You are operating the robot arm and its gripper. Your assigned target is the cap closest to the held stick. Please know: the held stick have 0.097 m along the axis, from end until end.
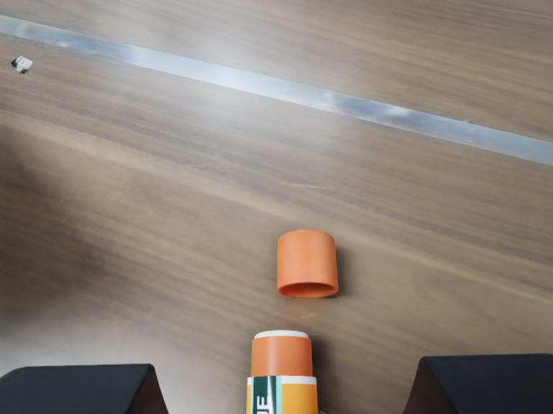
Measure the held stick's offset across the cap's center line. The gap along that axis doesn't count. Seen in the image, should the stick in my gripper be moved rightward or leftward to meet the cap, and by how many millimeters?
Rightward, 11.7 mm
